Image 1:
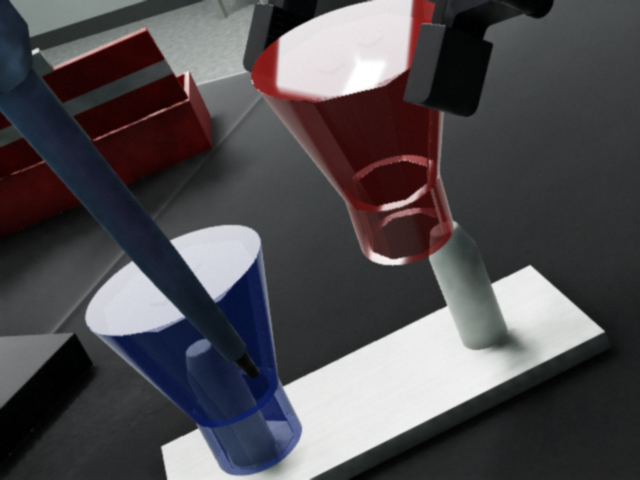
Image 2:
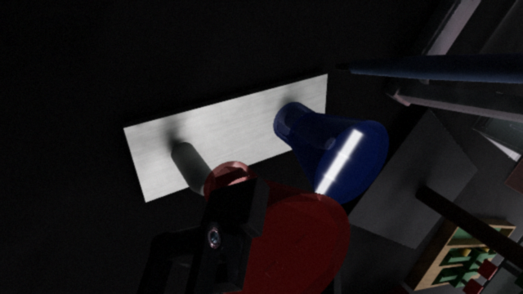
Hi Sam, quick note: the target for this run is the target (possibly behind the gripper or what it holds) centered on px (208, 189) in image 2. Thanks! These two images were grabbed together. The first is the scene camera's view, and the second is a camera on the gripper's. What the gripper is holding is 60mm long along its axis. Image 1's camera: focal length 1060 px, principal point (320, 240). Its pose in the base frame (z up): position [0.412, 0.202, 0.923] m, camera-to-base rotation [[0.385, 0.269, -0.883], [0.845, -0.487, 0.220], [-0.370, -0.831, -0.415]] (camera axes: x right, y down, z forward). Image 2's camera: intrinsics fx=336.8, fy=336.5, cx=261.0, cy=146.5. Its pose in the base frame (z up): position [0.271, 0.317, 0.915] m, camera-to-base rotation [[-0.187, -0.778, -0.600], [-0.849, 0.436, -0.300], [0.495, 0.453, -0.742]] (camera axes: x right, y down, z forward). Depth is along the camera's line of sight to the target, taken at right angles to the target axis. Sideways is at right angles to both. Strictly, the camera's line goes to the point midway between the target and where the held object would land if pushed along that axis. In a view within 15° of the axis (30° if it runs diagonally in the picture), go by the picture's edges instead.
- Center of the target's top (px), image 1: (443, 228)
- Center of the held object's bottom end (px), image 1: (407, 235)
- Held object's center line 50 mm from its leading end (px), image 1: (359, 80)
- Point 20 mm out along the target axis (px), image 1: (419, 167)
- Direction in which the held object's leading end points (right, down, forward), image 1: [0.29, 0.79, 0.54]
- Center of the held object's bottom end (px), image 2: (229, 185)
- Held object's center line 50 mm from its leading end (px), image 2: (278, 243)
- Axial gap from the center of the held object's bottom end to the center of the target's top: 3 mm
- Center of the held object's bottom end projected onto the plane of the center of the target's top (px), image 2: (227, 183)
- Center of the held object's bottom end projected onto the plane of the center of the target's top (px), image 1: (410, 243)
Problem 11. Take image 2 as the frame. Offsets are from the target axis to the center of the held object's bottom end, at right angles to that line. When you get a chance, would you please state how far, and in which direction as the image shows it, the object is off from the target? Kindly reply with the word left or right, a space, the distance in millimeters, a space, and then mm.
right 9 mm
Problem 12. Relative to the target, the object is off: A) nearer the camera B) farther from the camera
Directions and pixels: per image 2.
B
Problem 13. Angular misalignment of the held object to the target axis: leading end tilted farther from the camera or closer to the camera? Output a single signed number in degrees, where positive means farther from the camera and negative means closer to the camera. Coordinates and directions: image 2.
+9
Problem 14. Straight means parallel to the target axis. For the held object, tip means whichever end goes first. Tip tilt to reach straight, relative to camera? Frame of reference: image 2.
9° toward the camera.
